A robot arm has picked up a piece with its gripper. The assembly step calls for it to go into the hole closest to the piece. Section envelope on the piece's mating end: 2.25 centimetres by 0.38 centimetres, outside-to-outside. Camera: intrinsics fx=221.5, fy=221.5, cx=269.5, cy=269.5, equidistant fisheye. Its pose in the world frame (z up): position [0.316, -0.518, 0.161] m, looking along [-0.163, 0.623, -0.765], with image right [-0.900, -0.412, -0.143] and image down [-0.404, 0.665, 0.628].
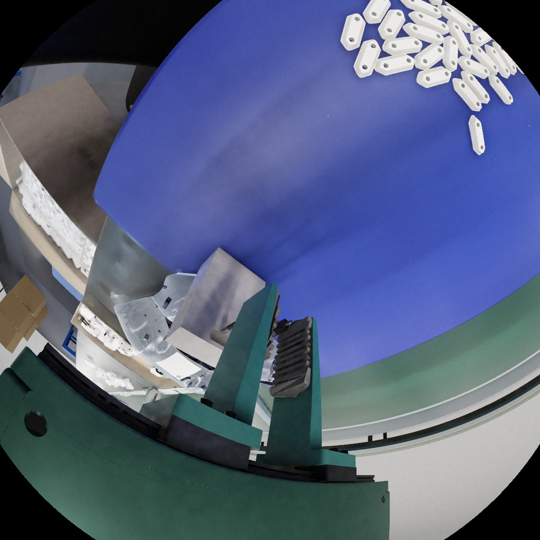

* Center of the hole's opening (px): [226, 342]
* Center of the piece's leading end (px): [232, 338]
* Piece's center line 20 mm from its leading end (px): [249, 330]
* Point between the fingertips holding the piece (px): [280, 313]
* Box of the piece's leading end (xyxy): [220, 329, 244, 347]
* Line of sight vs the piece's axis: 40 degrees
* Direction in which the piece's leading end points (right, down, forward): [-0.68, 0.51, 0.53]
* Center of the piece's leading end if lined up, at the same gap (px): [228, 340]
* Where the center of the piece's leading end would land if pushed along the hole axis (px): [230, 340]
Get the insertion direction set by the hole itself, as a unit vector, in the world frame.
[0.31, 0.95, 0.00]
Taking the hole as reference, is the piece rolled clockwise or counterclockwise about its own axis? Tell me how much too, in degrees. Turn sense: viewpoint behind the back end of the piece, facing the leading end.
6 degrees clockwise
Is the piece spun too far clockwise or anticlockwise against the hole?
clockwise
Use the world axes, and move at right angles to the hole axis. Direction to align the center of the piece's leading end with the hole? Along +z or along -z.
+z
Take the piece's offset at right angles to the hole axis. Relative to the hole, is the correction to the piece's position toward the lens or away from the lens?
Toward the lens
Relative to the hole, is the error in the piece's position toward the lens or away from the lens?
Away from the lens
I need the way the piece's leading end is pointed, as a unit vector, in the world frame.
[0.32, 0.95, 0.01]
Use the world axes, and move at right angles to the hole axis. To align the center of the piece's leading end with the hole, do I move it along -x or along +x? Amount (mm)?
2 mm +x
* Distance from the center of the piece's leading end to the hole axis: 4 mm
